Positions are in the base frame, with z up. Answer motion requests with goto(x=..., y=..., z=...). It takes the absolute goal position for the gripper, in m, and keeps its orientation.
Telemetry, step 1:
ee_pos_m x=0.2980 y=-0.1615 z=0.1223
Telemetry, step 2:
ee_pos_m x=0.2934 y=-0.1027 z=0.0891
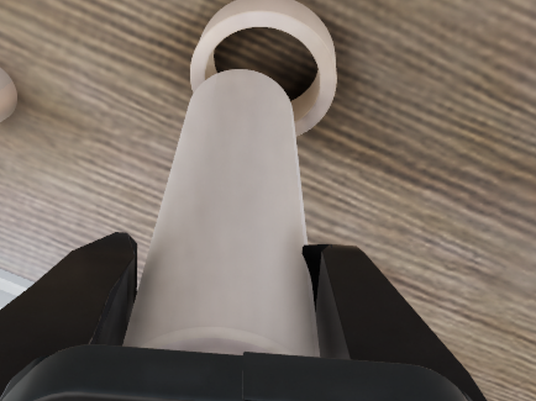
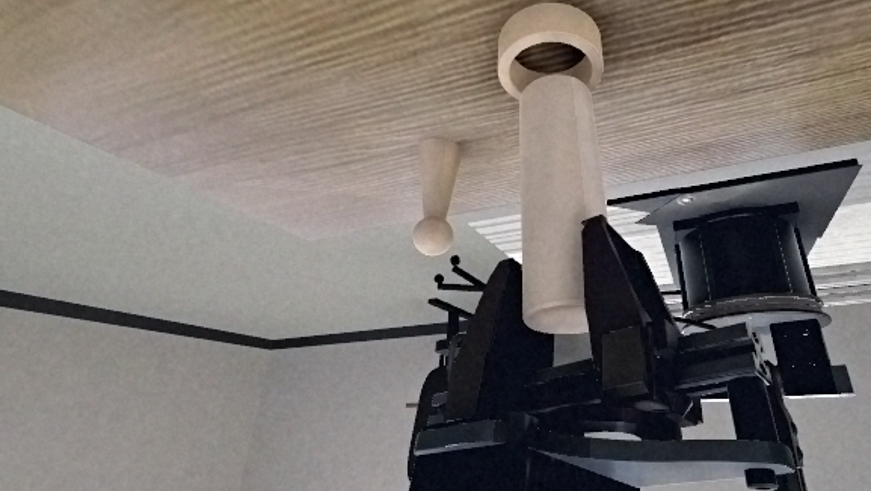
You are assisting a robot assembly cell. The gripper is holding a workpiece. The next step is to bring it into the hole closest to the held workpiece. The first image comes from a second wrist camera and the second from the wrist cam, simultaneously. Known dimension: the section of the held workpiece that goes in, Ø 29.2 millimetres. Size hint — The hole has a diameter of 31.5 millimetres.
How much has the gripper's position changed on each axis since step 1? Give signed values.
x=-0.0046 y=0.0588 z=-0.0332
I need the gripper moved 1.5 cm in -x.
goto(x=0.2784, y=-0.1027, z=0.0891)
